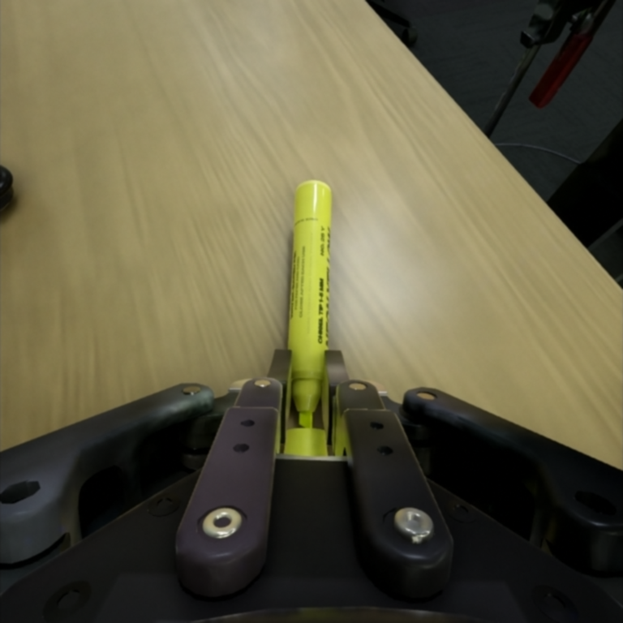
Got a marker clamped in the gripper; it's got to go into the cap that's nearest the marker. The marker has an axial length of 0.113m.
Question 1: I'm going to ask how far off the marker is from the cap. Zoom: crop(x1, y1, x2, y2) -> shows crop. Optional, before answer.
crop(240, 370, 350, 480)
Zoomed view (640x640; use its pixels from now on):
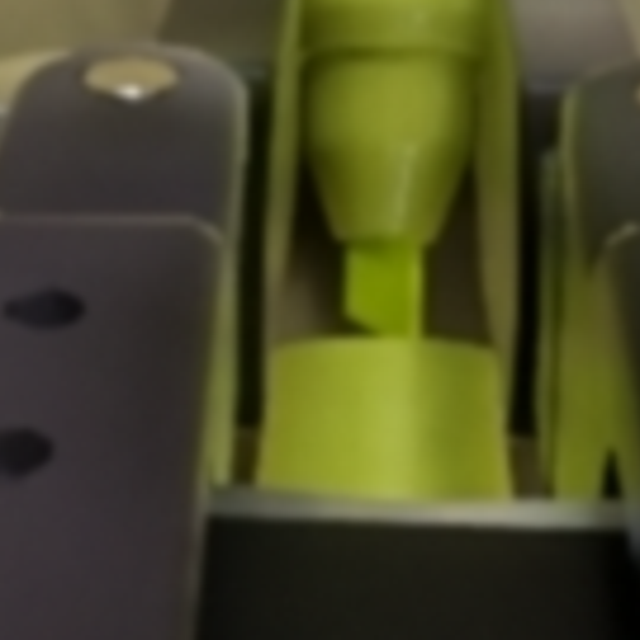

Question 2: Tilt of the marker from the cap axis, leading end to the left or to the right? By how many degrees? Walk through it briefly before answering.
Leading end at [394, 354]
20 mm back along its center line: [404, 56]
If it were straight, that would be at [398, 64]
The difference has a component of 5.8 px to the right
At about 14.17 px/mm, that's 5.8 / 14.17 = 0.4 mm
Its tail end leans asin(0.4 / 20) = 1° that way, so its leading end points to the left
Final answer: 1 degree left

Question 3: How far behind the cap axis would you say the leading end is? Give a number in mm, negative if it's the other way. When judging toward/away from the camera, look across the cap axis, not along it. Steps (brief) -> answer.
Leading end at [394, 354], cap at [384, 356]
Gap along the axis ≈ 0.8 mm
Pushed straight in, it lands at [394, 367]
Its miss has a component of 10.6 px away from the viewer
Scale that way ≈ 2.35 px/mm
Offset = 10.6 / 2.35 = 4.5 mm
Final answer: 4.5

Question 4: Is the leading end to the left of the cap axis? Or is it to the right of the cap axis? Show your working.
Leading end at [394, 354], cap at [384, 356]
Gap along the axis ≈ 0.8 mm
Pushed straight in, it lands at [394, 367]
Its miss has a component of 9.9 px to the right
Scale that way ≈ 15.19 px/mm
Offset = 9.9 / 15.19 = 0.7 mm
Final answer: right

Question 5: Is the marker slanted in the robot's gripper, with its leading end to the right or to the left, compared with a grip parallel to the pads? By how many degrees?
0 degrees
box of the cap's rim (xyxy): [284, 340, 484, 371]
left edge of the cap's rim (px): [284, 355]
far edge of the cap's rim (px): [384, 371]
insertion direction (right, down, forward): [-0.01, 0.89, -0.45]
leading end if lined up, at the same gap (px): [385, 343]
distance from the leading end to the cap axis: 4.5 mm
